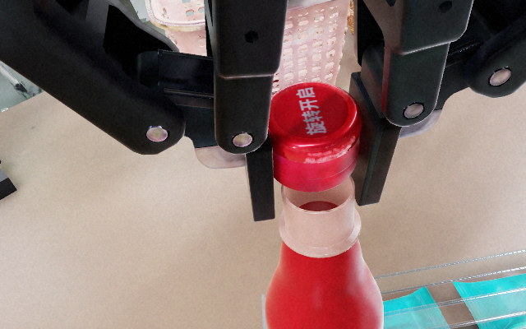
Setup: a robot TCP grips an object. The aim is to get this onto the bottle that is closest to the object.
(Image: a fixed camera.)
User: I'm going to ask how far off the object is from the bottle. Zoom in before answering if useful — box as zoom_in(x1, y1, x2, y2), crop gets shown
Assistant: zoom_in(170, 30, 390, 250)
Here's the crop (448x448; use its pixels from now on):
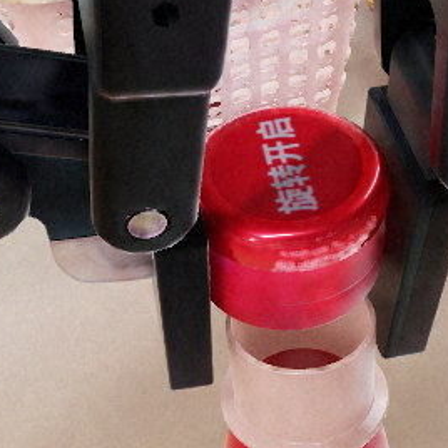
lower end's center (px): x=285, y=256
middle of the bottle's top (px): x=299, y=317
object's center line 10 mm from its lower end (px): x=285, y=211
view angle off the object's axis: 39°
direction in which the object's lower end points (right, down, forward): [0.09, 0.62, 0.78]
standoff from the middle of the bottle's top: 11.3 mm
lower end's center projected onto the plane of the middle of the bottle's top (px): x=287, y=310
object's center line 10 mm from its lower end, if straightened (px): x=282, y=202

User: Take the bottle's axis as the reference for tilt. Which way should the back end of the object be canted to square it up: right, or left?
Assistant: It should be canted left.

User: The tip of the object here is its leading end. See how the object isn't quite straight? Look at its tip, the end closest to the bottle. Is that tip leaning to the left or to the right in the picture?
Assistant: Left

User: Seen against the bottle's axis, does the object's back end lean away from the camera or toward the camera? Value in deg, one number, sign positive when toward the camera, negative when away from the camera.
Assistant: 11

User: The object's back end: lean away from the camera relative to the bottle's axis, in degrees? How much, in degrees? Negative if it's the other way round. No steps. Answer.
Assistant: -11

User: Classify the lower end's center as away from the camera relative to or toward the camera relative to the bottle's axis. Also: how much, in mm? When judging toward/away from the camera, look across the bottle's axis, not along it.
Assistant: 1.8 mm away

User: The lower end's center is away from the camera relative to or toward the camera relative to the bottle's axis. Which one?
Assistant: away
